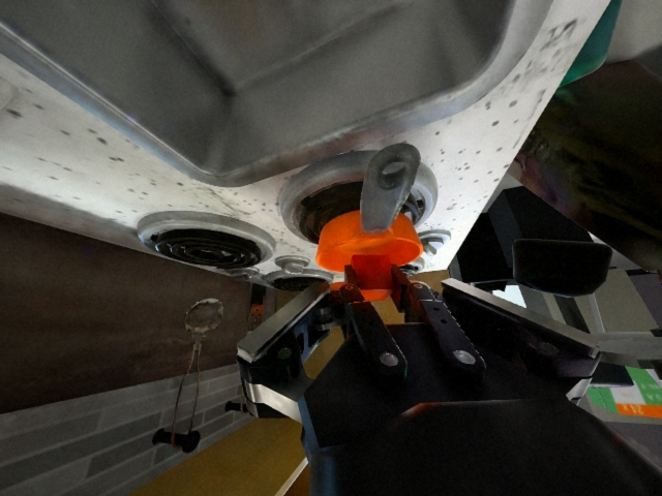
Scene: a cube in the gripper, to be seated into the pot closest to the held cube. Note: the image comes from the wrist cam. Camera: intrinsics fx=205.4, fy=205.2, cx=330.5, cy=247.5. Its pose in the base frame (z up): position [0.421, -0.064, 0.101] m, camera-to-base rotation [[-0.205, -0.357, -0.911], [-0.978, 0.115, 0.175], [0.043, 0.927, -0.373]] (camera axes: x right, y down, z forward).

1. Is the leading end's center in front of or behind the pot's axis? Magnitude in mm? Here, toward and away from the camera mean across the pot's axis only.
Can't tell exactly from this view: somewhere between 11.0 mm in front and 1.0 mm behind. I'd look again from closer, or from another side.
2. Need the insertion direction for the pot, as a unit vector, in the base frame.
[0.00, 0.00, -1.00]
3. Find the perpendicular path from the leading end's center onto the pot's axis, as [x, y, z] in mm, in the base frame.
[-0.2, -0.6, 0.0]
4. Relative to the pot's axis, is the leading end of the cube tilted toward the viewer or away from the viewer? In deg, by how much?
8° away
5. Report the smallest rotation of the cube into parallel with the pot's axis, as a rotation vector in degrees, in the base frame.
[0, -8, 0]
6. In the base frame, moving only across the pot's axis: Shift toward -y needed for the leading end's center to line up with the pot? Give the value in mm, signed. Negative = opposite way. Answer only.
0.6
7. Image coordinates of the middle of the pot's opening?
(367, 259)
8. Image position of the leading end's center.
(367, 262)
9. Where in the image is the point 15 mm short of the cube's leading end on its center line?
(369, 278)
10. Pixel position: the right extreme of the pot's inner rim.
(419, 253)
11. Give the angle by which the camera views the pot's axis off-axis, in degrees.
72
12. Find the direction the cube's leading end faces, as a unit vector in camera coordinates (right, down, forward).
[-0.01, -0.87, 0.50]
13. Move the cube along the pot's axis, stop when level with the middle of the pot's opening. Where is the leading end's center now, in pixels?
(367, 259)
